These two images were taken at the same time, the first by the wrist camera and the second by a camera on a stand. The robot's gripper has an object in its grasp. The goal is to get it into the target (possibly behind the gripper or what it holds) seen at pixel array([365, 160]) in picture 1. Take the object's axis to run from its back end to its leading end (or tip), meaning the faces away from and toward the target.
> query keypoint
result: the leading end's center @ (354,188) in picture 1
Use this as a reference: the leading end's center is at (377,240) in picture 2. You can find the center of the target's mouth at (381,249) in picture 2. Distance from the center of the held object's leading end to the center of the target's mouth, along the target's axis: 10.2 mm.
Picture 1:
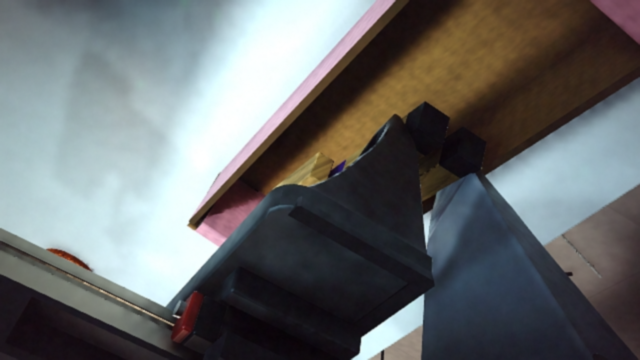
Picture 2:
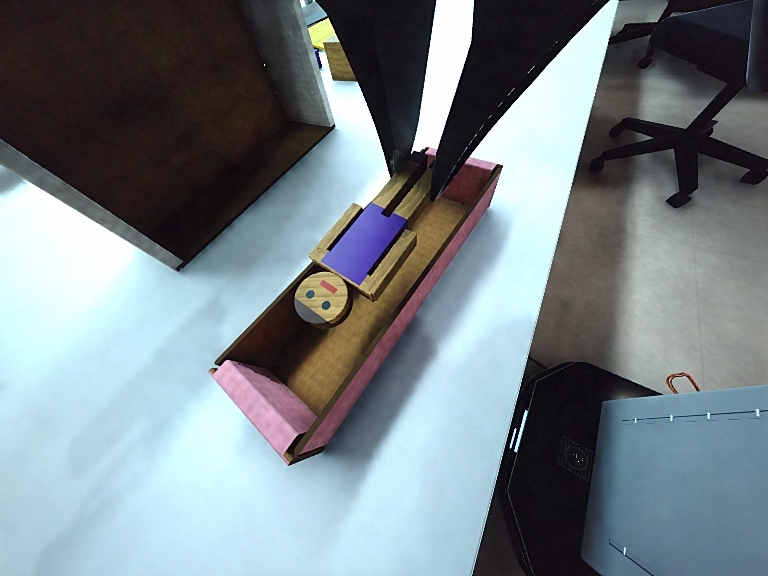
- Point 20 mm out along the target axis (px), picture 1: (346,206)
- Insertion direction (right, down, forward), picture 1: [0.32, -0.70, 0.64]
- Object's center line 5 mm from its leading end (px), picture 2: (375,233)
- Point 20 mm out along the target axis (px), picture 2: (374,220)
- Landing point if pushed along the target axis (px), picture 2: (380,253)
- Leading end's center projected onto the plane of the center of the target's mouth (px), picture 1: (363,165)
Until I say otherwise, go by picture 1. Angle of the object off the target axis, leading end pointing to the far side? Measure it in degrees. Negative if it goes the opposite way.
-8.3
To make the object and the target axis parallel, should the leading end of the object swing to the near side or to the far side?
Far side
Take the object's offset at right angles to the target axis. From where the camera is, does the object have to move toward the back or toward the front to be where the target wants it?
front
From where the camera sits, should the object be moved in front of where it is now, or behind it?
in front
